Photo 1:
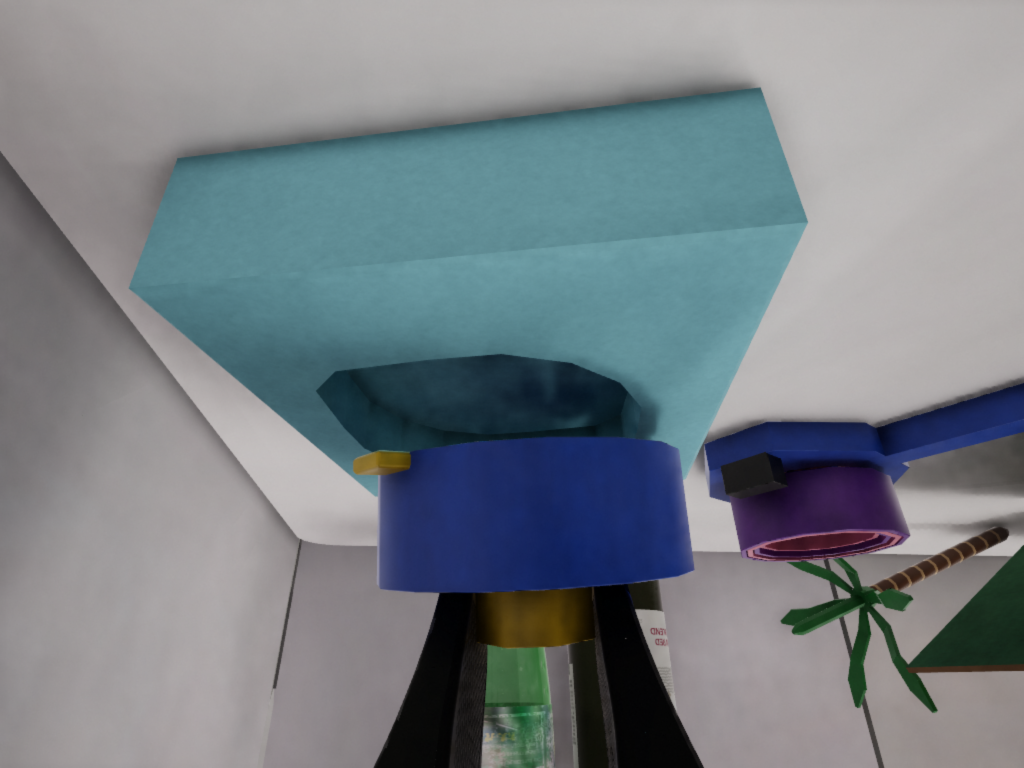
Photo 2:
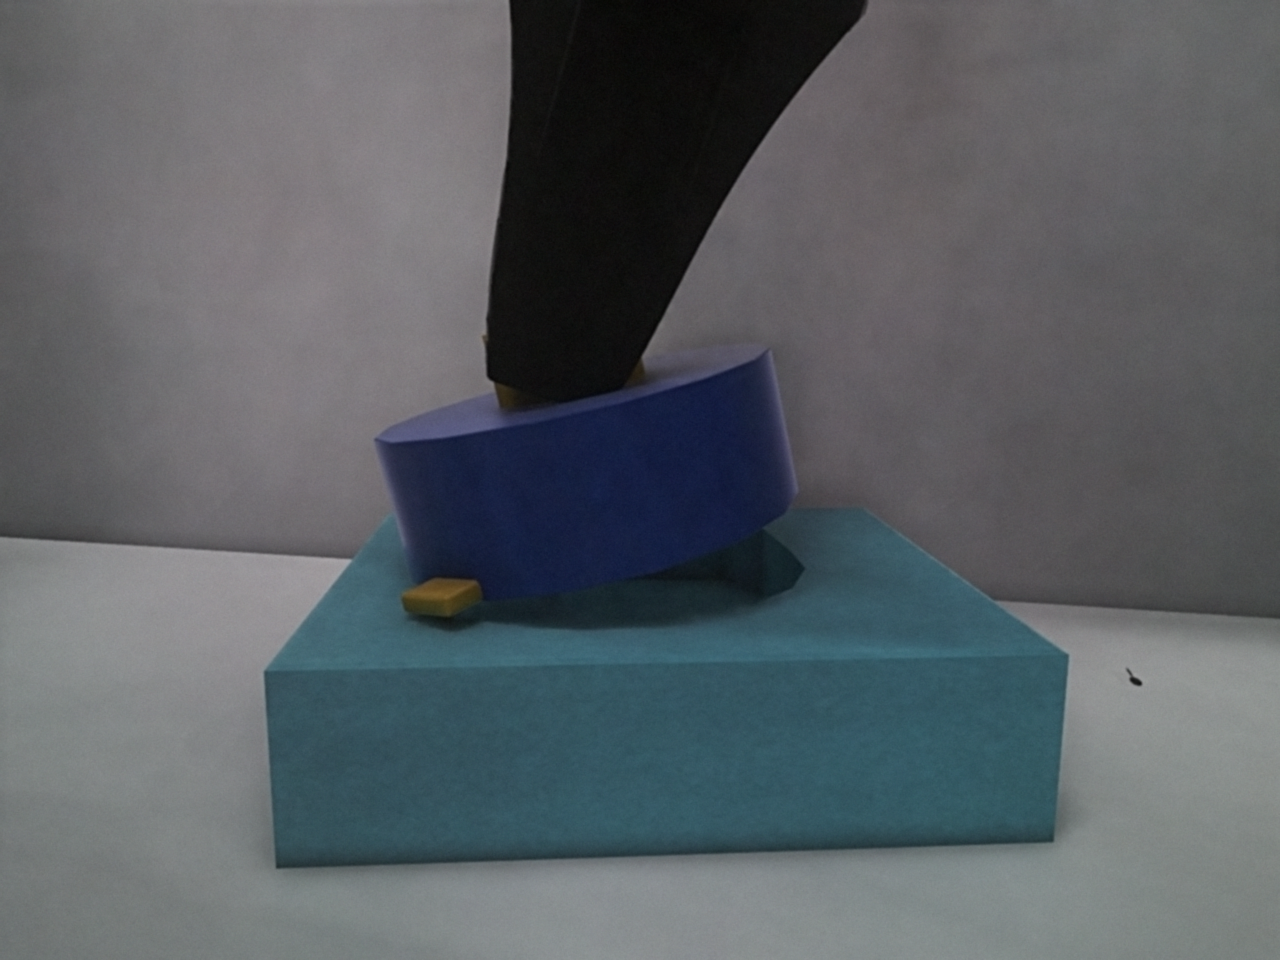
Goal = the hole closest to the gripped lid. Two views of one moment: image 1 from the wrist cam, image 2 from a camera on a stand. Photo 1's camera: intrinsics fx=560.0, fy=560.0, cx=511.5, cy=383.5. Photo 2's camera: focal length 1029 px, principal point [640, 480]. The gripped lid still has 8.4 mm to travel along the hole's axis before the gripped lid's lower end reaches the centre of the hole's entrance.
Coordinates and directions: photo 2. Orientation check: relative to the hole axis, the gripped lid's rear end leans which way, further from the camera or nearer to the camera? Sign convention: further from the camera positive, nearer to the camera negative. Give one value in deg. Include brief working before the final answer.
If it were straight, the gripped lid would be seen about 77° from end-on
It's seen about 76° from end-on
Its rear end leans 77 - 76 = 1° nearer to the camera, so its leading end points further from the camera
Answer: -1
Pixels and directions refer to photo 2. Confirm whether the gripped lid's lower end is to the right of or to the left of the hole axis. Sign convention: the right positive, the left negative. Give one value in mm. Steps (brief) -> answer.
Leading end at [605, 528], hole at [614, 561]
Gap along the axis ≈ 8.4 mm
Pushed straight in, it lands at [605, 572]
Its miss has a component of 8.7 px to the left
Scale that way ≈ 5.27 px/mm
Offset = 8.7 / 5.27 = 1.7 mm
Answer: -1.7
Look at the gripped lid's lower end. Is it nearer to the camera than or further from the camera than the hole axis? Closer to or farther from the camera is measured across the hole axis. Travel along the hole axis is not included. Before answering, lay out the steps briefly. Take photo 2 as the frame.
Photo 2: leading end at [605, 528], hole at [614, 561]
Photo 1: leading end at [527, 462], hole at [493, 429]
Let g be the gap along the axis, d the offset away from photo 2's camera, and s the offset to the right in photo 2
s ≈ -1.7 mm
In photo 2 it looks 6.0 mm out along the axis: 0.97 g + 0.25 d = 6.0
In photo 1 it looks 8.3 mm across the axis (right is positive): -0.99 d - 0.11 s = 8.3
Solving: g = 8.3 mm, d = -8.2 mm
Answer: Nearer
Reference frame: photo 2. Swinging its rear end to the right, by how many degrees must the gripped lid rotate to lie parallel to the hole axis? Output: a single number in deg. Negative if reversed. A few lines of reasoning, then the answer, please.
Leading end at [605, 528]
20 mm back along its center line: [580, 423]
If it were straight, that would be at [605, 420]
The difference has a component of 24.5 px to the left
At about 5.53 px/mm, that's 24.5 / 5.53 = 4.4 mm
Its rear end leans asin(4.4 / 20) = 13° that way, so its leading end points to the right
Answer: 13
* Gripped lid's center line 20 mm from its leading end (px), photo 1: [532, 547]
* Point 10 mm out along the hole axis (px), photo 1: [493, 467]
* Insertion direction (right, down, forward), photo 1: [-0.02, -0.88, 0.47]
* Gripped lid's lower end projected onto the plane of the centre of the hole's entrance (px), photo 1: [526, 430]
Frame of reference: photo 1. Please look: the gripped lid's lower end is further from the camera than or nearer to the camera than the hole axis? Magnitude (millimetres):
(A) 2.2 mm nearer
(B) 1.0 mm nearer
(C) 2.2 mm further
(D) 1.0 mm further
D
